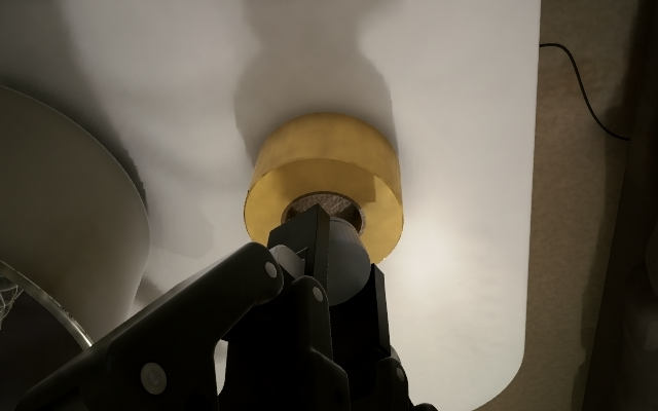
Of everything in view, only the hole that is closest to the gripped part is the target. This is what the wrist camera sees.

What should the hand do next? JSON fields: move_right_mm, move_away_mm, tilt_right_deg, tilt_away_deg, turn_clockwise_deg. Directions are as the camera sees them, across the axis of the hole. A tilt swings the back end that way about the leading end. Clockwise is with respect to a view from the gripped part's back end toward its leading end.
{"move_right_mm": -0.4, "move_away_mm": 0.9, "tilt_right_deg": -14, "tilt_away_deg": 13, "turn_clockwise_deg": 0}
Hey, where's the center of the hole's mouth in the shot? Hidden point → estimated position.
(323, 223)
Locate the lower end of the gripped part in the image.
(321, 250)
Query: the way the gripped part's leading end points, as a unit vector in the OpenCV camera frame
[-0.20, -0.45, 0.87]
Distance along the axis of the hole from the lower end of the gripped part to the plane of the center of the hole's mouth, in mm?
16 mm
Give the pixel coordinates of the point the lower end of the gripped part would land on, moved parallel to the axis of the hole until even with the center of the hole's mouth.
(324, 221)
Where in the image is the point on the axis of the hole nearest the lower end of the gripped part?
(320, 252)
